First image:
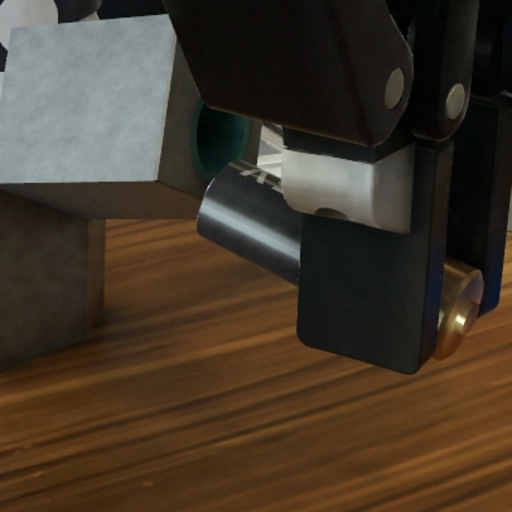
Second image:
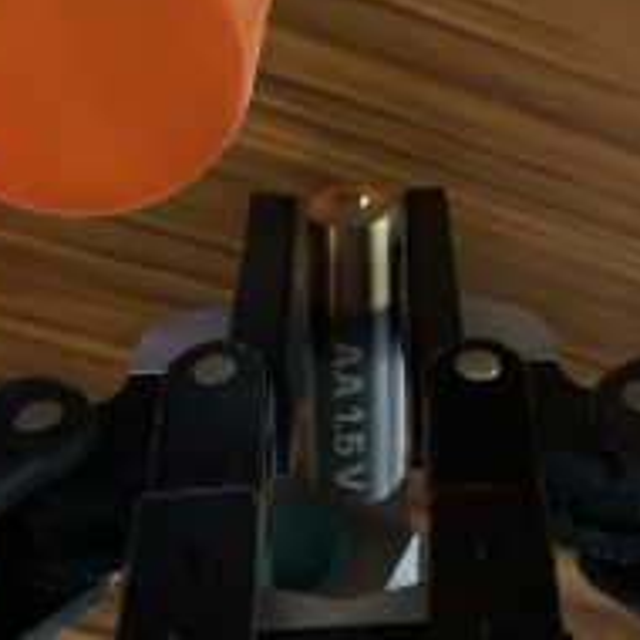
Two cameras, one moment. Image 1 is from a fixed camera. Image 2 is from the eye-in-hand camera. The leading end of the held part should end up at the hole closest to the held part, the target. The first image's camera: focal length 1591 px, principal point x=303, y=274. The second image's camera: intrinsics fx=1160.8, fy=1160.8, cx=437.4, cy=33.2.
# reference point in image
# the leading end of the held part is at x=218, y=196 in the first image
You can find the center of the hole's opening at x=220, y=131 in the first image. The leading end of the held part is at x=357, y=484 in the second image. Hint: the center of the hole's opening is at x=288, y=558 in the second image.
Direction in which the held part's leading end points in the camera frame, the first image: [-0.83, -0.41, 0.39]
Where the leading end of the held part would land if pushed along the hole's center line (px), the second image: x=357, y=501
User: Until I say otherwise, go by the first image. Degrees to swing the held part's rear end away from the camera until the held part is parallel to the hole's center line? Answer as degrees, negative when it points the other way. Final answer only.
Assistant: -6
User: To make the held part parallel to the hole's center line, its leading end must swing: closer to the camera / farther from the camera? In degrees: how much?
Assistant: Farther, 6 degrees
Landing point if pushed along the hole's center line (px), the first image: x=194, y=197
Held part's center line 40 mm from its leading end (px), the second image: x=354, y=251
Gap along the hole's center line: 5.2 mm
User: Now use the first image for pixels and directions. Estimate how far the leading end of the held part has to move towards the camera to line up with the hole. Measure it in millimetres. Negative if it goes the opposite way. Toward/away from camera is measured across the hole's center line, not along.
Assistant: -8.3
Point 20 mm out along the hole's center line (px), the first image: x=316, y=127
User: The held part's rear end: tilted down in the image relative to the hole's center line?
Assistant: Yes
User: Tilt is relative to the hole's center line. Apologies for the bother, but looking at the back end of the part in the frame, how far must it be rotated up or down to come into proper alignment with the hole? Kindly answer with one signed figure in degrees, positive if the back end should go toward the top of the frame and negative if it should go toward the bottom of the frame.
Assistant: +23°
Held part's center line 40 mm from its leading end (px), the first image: x=420, y=293
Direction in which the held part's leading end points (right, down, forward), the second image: [-0.01, 0.97, 0.25]
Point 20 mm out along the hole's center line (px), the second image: x=280, y=488
